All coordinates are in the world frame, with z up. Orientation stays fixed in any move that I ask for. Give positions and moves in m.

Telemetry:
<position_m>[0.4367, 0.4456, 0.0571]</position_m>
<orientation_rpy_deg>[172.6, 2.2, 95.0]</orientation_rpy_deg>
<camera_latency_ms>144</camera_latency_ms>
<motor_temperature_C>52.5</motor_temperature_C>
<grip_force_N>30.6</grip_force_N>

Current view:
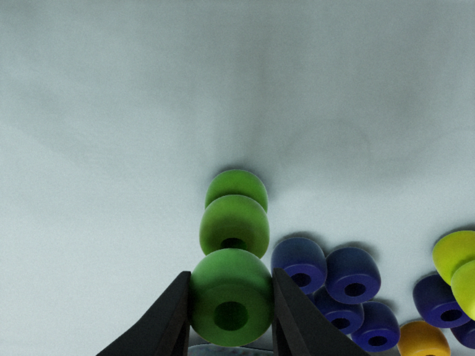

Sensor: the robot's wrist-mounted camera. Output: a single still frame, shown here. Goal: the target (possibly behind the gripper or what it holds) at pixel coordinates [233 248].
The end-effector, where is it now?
[0.4367, 0.4456, 0.0571]
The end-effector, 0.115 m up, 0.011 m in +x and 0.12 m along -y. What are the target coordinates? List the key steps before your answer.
Now at [0.4367, 0.4456, 0.0571]
Move by [0.0110, -0.1200, 0.1150]
x: 0.4367 + 0.0110 = 0.4477
y: 0.4456 - 0.1200 = 0.3256
z: 0.0571 + 0.1150 = 0.1721
Final answer: [0.4477, 0.3256, 0.1721]
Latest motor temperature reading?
52.5 C
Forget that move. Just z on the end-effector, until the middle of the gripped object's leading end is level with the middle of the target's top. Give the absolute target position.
[0.4367, 0.4456, 0.0427]
